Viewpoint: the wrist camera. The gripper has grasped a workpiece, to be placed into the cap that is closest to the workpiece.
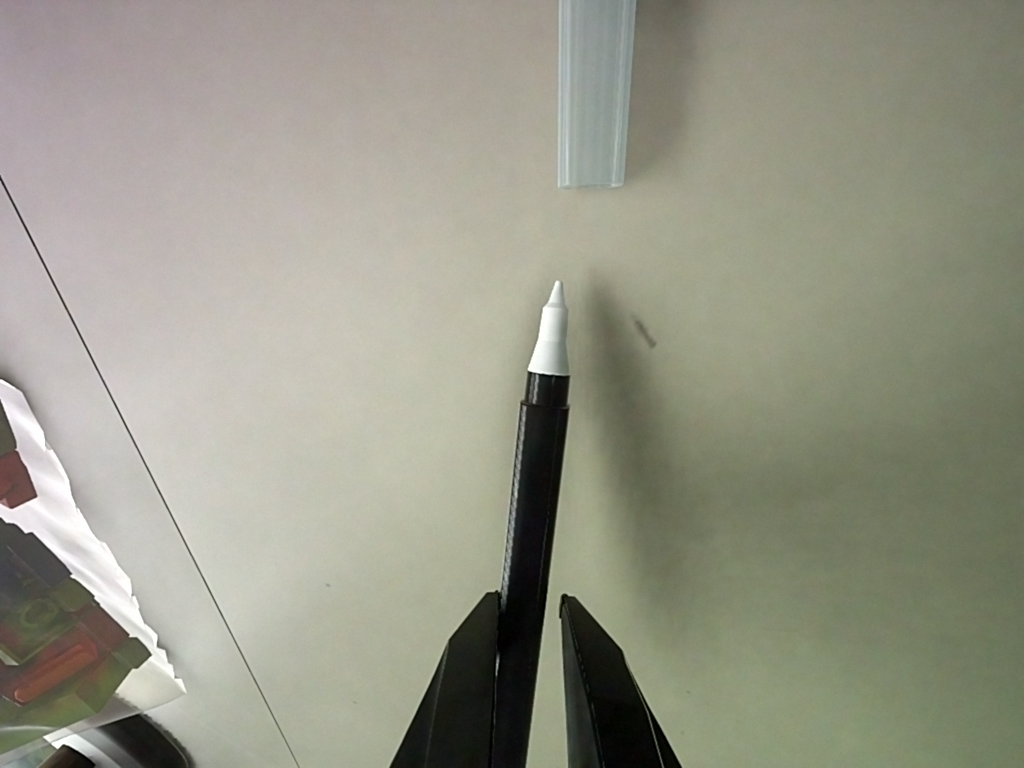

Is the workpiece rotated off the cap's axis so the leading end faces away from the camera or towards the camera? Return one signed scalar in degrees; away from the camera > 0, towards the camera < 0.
17
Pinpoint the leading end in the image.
(559, 279)
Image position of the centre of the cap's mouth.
(590, 186)
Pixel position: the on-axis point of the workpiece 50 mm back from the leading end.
(531, 529)
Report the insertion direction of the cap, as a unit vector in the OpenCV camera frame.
[-0.05, -0.91, -0.40]
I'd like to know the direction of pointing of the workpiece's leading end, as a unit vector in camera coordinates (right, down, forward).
[0.10, -0.99, -0.14]
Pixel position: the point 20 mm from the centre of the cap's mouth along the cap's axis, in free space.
(586, 307)
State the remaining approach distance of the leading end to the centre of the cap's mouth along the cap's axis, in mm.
14.8 mm
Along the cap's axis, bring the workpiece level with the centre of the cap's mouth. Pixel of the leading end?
(560, 189)
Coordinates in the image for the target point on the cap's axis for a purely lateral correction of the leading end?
(587, 278)
